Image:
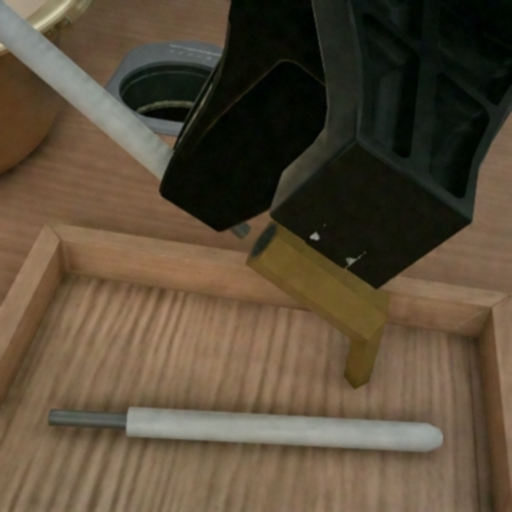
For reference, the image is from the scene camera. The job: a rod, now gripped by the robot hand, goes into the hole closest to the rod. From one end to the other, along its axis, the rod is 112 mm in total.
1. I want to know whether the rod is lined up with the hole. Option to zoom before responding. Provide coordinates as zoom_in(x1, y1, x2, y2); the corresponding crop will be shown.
zoom_in(200, 190, 300, 290)
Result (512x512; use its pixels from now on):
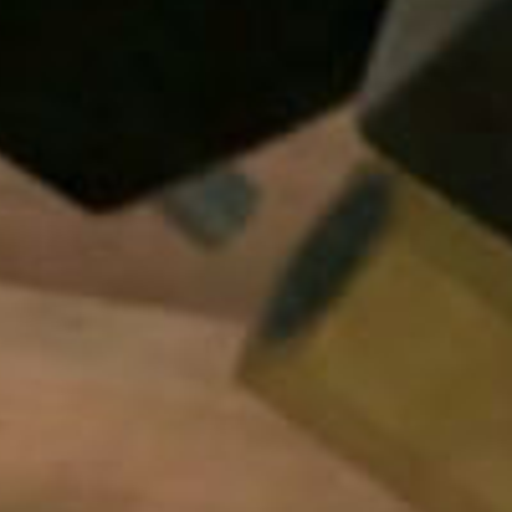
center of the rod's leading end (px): (232, 221)
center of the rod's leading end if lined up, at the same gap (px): (242, 196)
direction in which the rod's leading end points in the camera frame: [0.71, 0.61, 0.34]

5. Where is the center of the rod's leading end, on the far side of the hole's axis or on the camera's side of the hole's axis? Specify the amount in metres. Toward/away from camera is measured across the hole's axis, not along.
camera's side, 0.001 m

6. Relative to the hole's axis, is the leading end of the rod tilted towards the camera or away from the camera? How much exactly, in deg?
away, 4 degrees
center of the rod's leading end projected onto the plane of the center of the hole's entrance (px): (318, 283)
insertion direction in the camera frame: [0.78, 0.56, 0.28]
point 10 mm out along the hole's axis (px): (184, 154)
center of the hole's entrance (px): (327, 258)

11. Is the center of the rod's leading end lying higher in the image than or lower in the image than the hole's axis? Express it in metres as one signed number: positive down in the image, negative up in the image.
0.001

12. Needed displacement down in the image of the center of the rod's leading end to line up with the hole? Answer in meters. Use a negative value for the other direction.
-0.001
